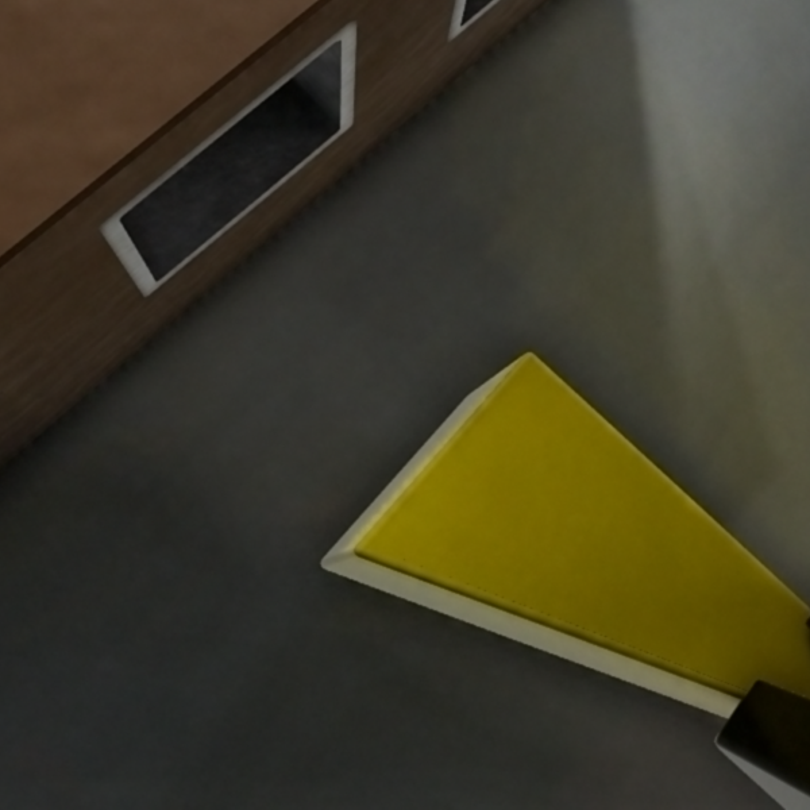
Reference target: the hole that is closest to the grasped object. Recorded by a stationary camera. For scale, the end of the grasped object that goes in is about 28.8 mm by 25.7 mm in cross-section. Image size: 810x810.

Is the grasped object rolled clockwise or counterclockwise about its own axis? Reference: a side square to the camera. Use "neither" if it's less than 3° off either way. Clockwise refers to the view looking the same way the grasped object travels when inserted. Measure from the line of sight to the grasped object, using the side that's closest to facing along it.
clockwise
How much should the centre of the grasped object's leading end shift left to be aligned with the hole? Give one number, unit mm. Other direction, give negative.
-6.6
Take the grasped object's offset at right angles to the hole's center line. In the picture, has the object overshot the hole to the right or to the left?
It has overshot to the left.
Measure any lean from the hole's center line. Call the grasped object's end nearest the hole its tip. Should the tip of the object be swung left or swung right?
It should be swung right.
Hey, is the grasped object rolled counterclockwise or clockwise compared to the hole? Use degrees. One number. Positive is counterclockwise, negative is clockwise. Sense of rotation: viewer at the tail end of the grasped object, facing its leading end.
-5.9
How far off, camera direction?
7.1 mm too far from the camera.
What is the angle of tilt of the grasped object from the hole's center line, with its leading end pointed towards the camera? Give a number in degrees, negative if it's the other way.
4.6
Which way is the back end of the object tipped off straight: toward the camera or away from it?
The back end is tipped away from the camera.
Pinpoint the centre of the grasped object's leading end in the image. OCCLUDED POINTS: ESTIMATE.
(417, 461)
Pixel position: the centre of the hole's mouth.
(242, 168)
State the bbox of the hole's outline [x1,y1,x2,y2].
[118, 36, 341, 283]
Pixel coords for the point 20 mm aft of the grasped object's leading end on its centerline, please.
(563, 600)
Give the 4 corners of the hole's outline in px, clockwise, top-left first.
(118, 219), (341, 36), (340, 129), (157, 283)
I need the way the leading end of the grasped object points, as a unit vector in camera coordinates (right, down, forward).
[-0.73, -0.68, 0.09]
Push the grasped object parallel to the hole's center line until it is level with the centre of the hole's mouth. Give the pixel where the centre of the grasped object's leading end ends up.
(205, 223)
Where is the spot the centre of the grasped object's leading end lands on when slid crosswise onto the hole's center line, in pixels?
(465, 415)
